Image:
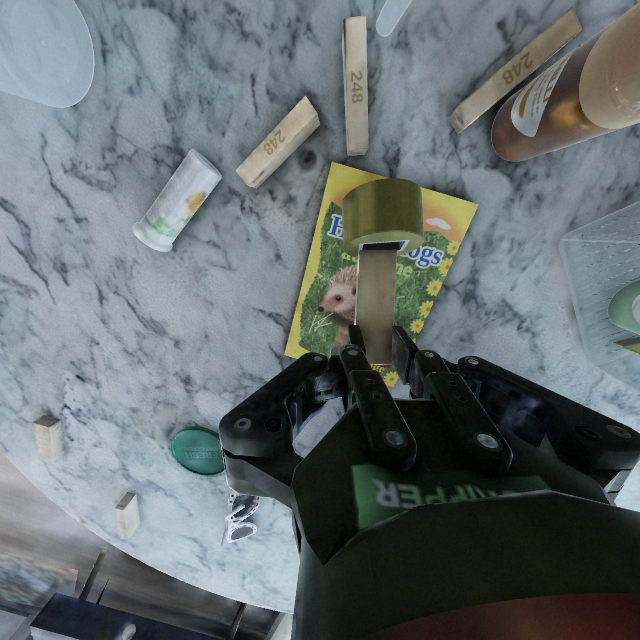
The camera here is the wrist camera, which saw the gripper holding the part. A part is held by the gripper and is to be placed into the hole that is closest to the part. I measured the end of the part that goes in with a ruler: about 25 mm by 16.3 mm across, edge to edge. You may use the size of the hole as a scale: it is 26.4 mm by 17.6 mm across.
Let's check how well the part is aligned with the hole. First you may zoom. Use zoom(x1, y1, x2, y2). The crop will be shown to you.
zoom(310, 220, 490, 400)
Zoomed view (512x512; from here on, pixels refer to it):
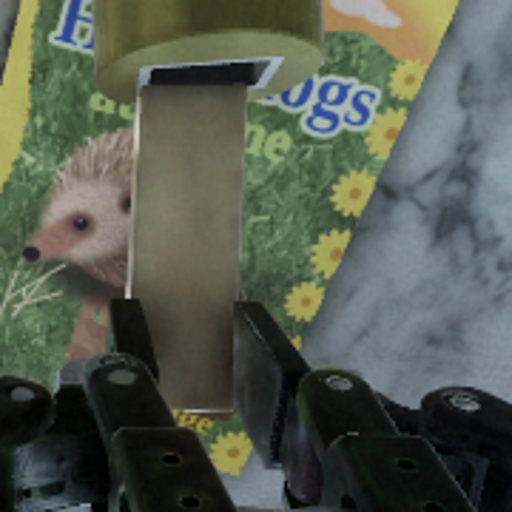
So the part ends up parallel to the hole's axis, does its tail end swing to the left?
No
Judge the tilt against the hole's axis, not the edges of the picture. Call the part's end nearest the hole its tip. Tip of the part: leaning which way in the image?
Right
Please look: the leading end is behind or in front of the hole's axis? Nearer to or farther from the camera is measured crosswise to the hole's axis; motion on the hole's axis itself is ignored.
Behind
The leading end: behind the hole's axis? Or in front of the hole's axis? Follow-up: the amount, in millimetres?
6.6 mm behind
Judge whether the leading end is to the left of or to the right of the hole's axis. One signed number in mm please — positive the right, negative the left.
-4.0
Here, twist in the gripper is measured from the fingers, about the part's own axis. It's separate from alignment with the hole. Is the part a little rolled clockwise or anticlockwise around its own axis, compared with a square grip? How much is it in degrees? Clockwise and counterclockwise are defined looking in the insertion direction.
3° anticlockwise
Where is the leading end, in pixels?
[188, 93]
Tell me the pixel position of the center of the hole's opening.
[205, 77]
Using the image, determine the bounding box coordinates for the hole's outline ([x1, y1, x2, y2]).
[146, 59, 271, 92]
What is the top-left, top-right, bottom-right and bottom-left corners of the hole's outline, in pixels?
[150, 67], [271, 59], [255, 86], [146, 92]
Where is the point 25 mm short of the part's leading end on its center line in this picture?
[187, 195]
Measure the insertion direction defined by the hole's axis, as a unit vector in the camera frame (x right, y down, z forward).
[-0.03, -1.00, 0.06]
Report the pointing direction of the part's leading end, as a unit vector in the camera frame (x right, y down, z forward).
[0.03, -1.00, 0.05]
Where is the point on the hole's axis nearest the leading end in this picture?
[205, 83]
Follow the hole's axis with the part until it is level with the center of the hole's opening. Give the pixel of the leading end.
[188, 88]
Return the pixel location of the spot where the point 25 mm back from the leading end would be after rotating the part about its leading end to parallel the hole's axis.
[193, 195]
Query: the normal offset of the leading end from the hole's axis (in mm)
7.7
